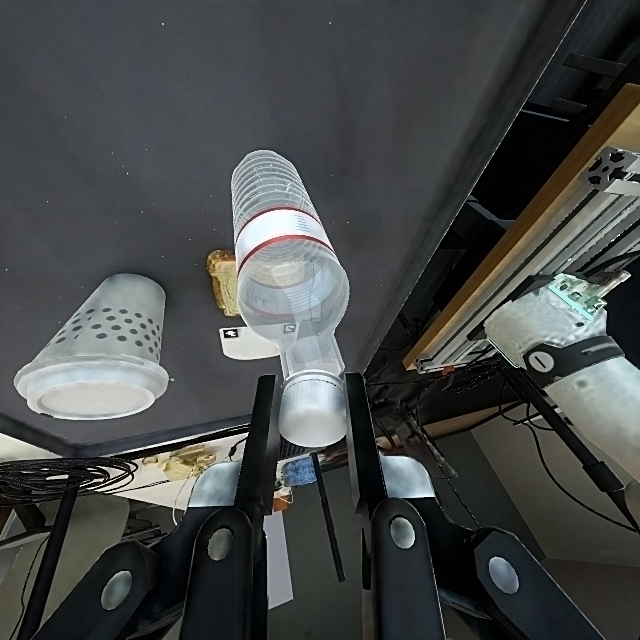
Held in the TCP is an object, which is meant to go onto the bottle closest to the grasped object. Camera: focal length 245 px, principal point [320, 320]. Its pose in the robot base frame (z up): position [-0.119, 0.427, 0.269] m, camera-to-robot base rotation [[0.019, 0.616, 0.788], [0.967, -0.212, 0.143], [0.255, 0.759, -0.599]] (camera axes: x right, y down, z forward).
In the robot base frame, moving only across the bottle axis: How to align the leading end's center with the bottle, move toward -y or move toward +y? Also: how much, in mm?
3 mm +y
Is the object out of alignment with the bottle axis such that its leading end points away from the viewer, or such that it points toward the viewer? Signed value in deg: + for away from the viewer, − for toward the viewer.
19
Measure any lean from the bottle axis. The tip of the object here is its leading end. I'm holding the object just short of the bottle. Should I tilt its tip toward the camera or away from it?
Toward the camera.
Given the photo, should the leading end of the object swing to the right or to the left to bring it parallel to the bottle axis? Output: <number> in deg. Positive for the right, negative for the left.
-12
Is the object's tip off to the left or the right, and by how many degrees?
The right, 12°
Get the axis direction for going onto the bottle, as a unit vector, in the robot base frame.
[0.00, 0.00, -1.00]
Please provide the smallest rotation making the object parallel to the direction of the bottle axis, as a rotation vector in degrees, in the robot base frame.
[-14, 18, 0]
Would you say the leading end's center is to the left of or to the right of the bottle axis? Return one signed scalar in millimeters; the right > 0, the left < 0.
-3
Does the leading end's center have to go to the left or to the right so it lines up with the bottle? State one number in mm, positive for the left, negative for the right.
-3
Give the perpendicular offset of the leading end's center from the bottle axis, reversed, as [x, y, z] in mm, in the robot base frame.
[0.3, 2.8, 0.0]
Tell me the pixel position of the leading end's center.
[313, 392]
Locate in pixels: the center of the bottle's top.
[316, 376]
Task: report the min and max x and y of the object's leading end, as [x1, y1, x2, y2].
[280, 368, 347, 412]
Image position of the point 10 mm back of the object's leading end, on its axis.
[313, 413]
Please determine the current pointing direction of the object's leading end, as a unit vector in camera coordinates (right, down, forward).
[-0.01, -0.57, 0.82]
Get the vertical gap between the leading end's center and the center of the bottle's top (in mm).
6
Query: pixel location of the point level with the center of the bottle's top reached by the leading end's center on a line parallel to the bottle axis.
[310, 377]
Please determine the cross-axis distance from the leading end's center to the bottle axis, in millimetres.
3
